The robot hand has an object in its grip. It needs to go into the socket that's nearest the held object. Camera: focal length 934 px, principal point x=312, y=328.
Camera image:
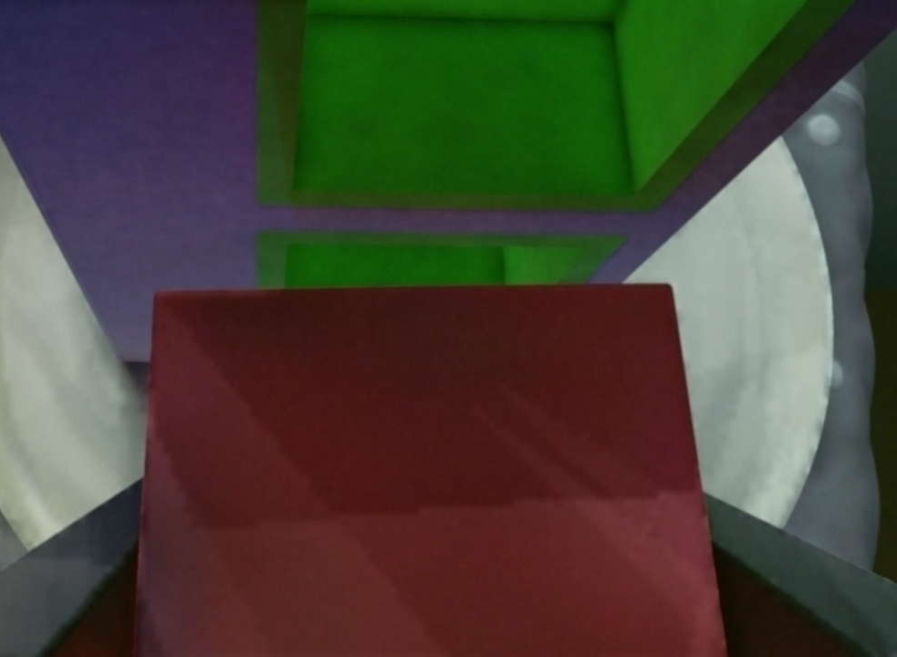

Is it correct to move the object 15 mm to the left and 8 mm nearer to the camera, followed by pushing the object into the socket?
Not yet. That move goes the wrong way. Swing the object's tail end 2 deg further from the camera, pivoting on its leading end. Turn it 5 deg clockwise, as seen from its tail end. Shift the object 15 mm to the right and 8 mm nearer to the camera. Then guide it straight in.
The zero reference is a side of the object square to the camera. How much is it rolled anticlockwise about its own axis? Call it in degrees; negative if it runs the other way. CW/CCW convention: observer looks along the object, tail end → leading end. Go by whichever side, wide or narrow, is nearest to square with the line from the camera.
-4
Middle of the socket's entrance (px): x=510, y=99
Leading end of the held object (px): x=396, y=363
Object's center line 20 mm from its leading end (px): x=402, y=531
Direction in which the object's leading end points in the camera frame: [0.00, -0.94, 0.33]
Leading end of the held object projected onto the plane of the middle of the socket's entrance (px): x=387, y=143
